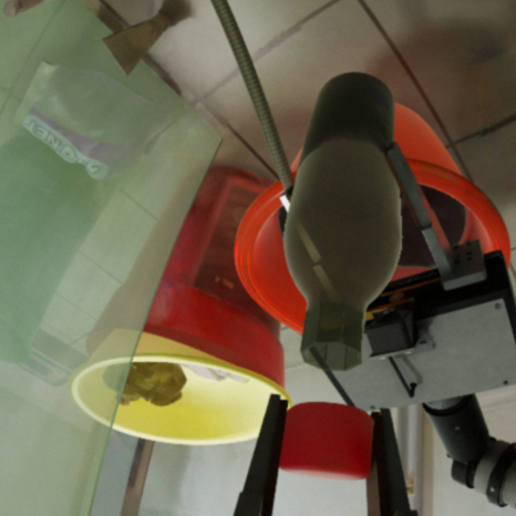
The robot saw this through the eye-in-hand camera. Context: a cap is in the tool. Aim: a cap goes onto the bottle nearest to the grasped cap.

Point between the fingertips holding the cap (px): (327, 419)
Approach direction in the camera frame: [0.09, -0.77, 0.63]

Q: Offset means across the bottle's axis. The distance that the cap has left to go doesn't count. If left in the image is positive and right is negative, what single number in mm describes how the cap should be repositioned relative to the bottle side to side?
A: +1.4 mm
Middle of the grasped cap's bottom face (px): (330, 413)
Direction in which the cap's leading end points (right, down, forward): [0.11, -0.83, 0.55]
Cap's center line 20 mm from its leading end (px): (324, 468)

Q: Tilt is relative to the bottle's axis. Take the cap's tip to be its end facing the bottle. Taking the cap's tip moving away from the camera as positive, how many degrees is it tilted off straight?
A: -5.2°

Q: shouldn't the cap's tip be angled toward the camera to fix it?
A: no

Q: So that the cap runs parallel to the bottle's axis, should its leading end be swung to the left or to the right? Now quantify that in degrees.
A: Left, 1.1 degrees
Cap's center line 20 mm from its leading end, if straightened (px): (325, 467)

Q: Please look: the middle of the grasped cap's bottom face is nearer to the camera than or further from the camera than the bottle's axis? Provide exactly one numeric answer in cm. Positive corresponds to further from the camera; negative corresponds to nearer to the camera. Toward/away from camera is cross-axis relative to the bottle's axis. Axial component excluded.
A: -0.73
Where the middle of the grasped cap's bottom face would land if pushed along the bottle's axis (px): (335, 349)
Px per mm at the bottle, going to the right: 2.5
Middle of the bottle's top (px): (331, 357)
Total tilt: 5.3 degrees
